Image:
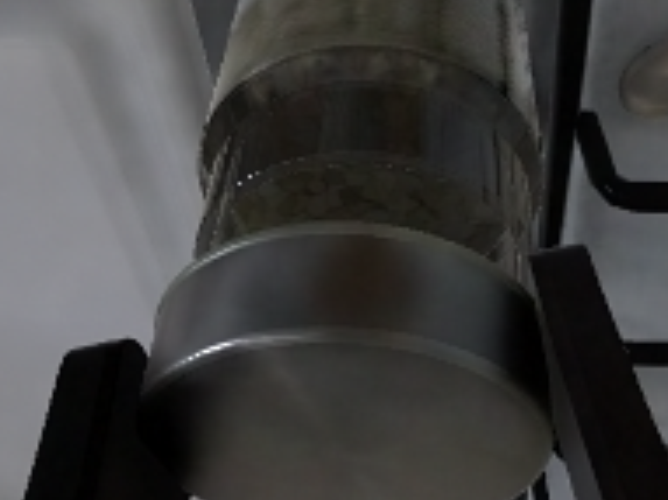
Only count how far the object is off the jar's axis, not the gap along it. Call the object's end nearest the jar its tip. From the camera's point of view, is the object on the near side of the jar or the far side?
The far side.

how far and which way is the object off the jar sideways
0.9 mm left

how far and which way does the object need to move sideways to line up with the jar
0.9 mm right
